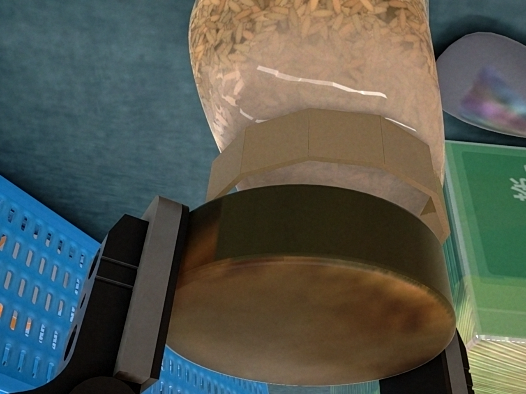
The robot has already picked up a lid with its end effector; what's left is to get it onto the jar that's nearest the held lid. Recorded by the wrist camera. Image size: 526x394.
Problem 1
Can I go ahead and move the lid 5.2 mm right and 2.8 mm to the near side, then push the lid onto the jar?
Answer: Yes. It's already straight, so go ahead.

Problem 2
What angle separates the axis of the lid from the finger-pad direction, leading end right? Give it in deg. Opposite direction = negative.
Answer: 0

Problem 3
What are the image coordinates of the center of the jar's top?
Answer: x=322, y=238

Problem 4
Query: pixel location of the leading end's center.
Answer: x=300, y=268

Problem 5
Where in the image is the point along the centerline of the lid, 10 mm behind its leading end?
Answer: x=299, y=306

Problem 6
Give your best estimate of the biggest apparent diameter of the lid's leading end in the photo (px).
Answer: 280 px

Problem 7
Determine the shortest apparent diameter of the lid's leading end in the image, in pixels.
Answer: 145 px

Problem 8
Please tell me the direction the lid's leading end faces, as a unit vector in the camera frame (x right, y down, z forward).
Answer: [0.06, -0.79, 0.62]

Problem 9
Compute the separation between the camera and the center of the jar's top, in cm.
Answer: 12.6 cm

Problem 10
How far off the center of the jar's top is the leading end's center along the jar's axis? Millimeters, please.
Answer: 7.0 mm

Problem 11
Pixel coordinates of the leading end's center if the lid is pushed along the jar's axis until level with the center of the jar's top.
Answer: x=301, y=244

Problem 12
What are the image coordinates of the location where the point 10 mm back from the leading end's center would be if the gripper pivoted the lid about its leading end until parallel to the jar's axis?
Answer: x=299, y=306
